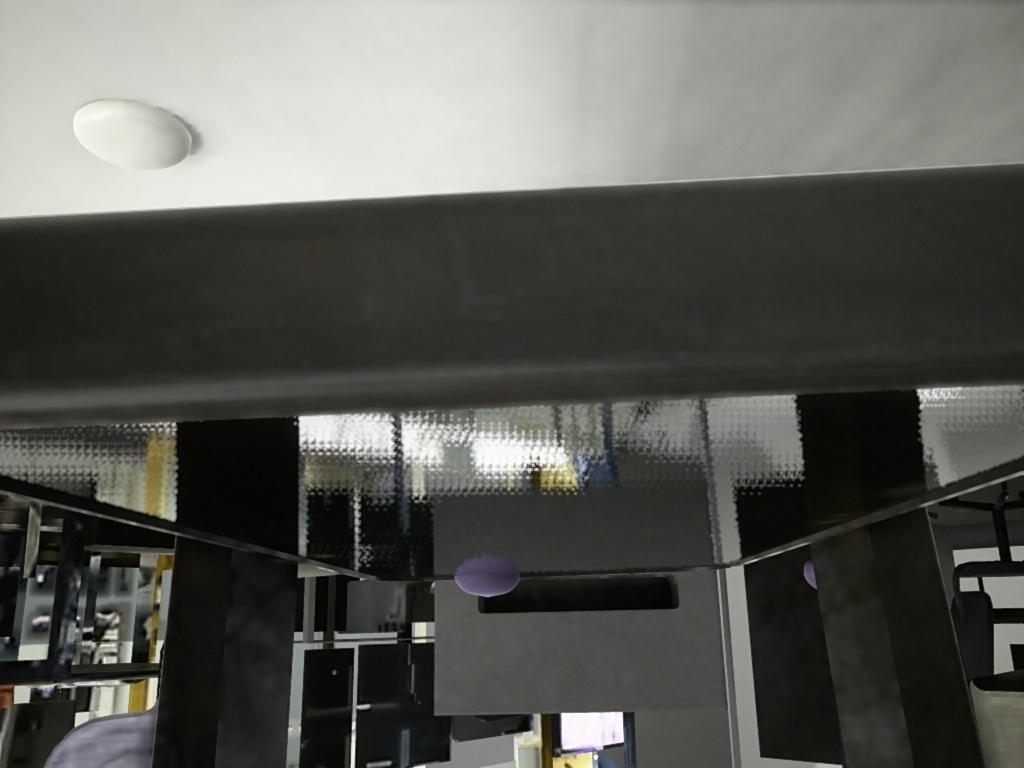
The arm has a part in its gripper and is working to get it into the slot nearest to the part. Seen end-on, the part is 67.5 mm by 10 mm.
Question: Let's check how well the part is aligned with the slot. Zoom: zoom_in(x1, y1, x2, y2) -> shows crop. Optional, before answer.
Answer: zoom_in(300, 140, 830, 670)
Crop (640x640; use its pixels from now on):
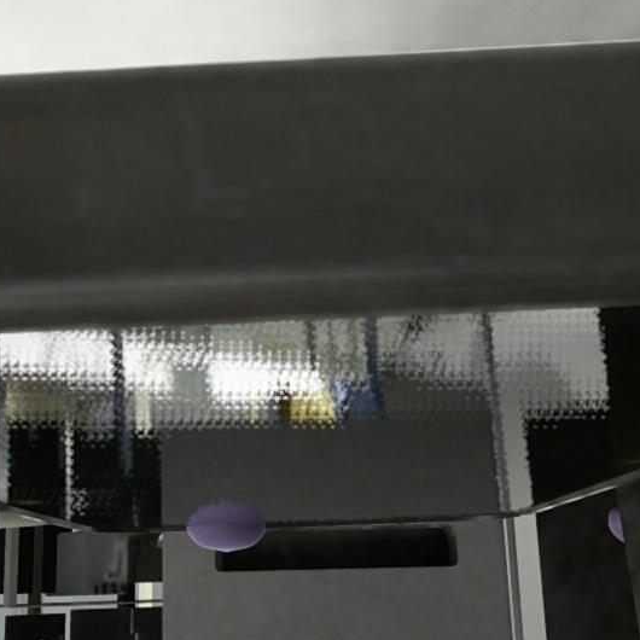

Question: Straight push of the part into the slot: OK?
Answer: Not yet. Shift the part 5.9 mm right and 3.2 mm toward the bottom of the picture. Then push it straight in.

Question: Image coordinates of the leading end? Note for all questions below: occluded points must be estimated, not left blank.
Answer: (302, 496)

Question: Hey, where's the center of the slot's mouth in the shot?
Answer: (335, 547)

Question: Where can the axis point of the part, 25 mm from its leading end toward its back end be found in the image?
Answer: (301, 481)

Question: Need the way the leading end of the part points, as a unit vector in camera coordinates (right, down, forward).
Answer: [0.05, 0.27, 0.96]

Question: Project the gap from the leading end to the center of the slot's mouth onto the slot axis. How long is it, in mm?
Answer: Unclear from nearly end-on: about 118 to 150 mm. A look from the side would settle it.

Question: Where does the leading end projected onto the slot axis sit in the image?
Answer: (340, 517)

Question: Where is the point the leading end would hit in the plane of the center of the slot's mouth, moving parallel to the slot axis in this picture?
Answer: (314, 536)

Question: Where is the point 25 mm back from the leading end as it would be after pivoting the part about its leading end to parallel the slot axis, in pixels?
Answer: (298, 481)

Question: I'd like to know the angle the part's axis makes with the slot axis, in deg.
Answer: 0.9
